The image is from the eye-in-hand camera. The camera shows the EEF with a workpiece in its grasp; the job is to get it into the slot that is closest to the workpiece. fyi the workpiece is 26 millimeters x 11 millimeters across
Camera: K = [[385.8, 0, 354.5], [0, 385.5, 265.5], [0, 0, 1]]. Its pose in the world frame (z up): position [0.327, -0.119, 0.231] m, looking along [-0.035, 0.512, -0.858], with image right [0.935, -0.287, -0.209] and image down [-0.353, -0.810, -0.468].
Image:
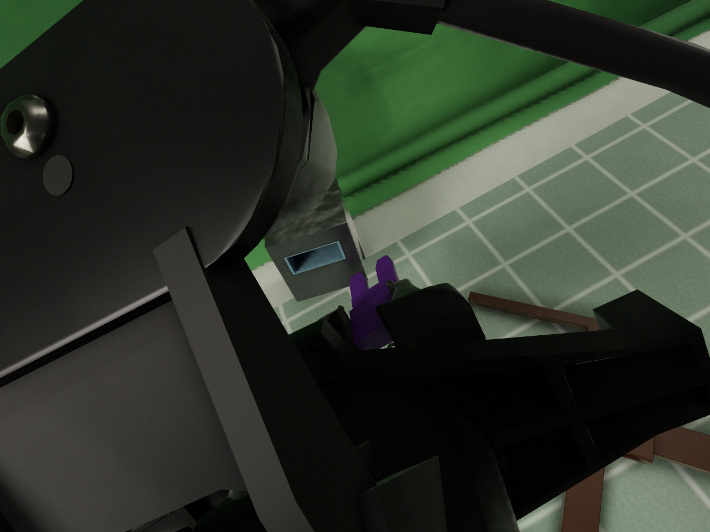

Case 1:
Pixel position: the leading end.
(369, 267)
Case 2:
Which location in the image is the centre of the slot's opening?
(315, 258)
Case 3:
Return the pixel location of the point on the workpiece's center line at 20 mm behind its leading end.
(375, 293)
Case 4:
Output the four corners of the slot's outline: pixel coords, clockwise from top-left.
(286, 258), (336, 242), (343, 258), (295, 273)
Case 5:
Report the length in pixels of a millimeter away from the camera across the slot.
1.5
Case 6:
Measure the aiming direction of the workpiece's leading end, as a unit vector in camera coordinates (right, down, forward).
[-0.11, -0.62, 0.77]
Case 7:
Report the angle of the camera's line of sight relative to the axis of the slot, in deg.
42°
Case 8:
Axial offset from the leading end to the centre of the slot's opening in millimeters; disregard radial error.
4.2 mm
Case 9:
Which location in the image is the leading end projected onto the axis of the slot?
(316, 263)
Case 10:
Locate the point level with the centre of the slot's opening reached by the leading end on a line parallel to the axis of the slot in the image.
(368, 262)
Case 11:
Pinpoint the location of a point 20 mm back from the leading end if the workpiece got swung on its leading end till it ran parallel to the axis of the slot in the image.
(377, 295)
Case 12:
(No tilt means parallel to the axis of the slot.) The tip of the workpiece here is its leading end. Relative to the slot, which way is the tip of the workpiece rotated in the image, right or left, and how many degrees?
Right, 2 degrees
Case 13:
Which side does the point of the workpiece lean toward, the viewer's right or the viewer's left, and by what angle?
The viewer's right, 2°
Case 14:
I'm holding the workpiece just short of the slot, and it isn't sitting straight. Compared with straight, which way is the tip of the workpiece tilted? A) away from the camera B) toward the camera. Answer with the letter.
A
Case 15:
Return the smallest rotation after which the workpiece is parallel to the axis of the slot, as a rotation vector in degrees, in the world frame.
[5, 0, 1]
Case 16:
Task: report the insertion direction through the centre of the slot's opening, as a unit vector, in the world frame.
[0.07, 0.96, -0.27]
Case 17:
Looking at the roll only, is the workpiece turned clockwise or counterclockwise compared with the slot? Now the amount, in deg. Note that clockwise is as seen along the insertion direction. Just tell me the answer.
counterclockwise, 20°
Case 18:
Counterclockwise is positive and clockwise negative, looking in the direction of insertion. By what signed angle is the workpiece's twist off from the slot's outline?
+20°
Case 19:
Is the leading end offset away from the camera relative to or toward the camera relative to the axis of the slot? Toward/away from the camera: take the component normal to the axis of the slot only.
away
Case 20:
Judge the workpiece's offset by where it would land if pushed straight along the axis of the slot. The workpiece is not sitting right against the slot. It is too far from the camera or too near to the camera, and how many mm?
Too far from the camera, by 9.8 mm.
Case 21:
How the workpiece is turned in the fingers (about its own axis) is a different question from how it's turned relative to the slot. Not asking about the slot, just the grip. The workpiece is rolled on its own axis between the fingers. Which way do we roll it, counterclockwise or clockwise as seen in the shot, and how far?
Clockwise, 8°
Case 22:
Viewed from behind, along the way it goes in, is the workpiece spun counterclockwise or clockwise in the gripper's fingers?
counterclockwise
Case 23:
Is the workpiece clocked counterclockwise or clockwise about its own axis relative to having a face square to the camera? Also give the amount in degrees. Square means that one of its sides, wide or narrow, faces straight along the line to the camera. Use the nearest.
counterclockwise, 25°
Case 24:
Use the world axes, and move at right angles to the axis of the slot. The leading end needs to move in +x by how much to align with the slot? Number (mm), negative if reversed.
-24.6
